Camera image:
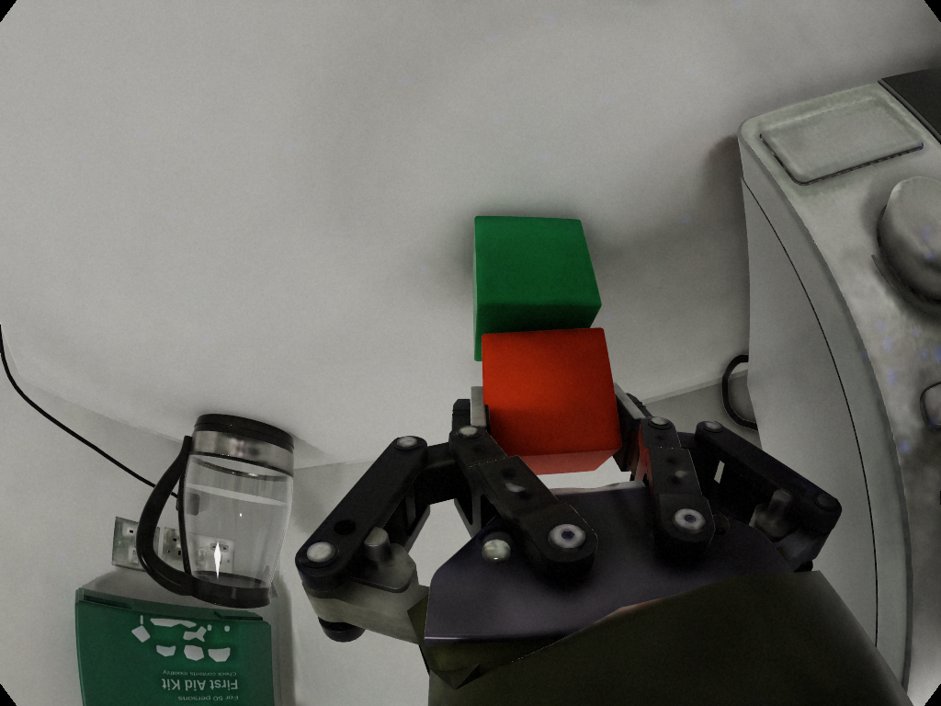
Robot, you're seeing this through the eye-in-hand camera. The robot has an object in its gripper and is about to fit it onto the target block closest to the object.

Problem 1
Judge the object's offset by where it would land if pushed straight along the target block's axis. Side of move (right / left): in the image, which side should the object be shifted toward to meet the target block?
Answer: Left
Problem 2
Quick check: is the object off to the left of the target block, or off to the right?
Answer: It's off to the right.
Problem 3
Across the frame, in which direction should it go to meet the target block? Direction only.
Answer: left
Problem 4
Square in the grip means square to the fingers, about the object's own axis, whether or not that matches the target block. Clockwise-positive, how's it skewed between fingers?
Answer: -5°
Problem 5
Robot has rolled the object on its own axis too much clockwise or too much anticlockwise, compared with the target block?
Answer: anticlockwise
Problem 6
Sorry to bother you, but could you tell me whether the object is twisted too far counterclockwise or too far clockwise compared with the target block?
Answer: Counterclockwise
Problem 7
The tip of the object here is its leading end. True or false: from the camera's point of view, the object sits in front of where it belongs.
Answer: False
